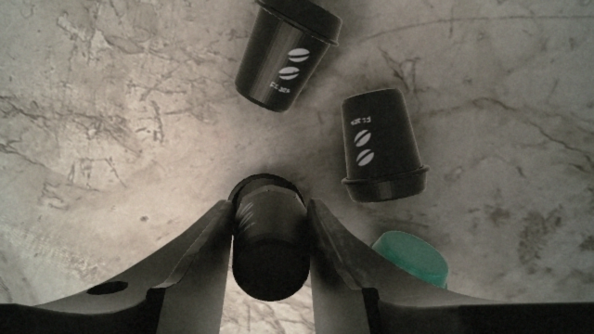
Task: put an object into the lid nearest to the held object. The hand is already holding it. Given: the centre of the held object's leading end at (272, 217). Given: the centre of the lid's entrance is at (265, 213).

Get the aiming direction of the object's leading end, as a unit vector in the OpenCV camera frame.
[-0.05, -0.30, 0.95]
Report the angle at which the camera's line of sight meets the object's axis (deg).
25°
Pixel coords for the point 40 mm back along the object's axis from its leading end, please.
(271, 269)
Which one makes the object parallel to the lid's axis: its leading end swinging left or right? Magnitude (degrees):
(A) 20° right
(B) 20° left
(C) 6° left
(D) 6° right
D
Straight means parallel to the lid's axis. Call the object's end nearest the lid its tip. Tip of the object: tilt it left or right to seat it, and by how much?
Right by 6°
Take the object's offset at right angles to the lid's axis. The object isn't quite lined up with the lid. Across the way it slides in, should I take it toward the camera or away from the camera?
away
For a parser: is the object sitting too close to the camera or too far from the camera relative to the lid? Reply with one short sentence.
It is too close to the camera.
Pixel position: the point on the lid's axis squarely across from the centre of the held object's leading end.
(263, 221)
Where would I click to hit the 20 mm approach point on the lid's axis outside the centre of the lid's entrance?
(260, 229)
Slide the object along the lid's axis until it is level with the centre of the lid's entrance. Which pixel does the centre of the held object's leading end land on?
(274, 209)
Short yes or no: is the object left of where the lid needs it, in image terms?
No
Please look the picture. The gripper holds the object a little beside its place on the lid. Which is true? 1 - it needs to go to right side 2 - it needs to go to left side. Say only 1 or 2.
2
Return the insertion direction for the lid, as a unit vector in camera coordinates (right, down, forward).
[0.03, -0.21, 0.98]
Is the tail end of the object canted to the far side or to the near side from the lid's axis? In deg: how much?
far side, 3°
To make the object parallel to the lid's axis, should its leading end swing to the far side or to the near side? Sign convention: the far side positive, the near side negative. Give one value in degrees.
3
